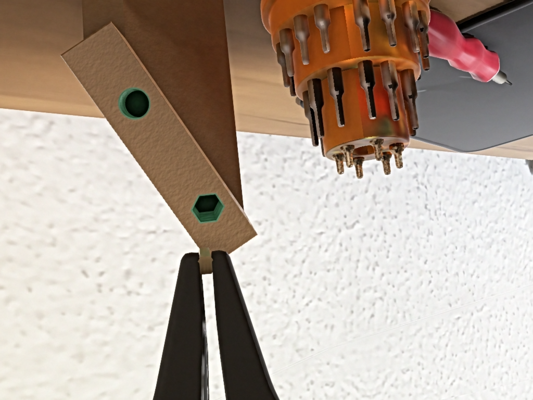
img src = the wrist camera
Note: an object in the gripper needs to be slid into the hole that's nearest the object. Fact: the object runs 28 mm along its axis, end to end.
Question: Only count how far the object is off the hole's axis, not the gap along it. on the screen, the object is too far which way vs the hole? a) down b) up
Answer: a
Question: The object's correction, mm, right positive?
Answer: 1.3 mm
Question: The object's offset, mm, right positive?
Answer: -1.3 mm
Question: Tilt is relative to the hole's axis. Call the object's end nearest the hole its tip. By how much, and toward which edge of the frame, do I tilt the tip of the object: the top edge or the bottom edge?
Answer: 7° toward the top edge
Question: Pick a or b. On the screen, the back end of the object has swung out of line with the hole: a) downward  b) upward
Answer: b
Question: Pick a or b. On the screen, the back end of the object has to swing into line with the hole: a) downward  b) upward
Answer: a
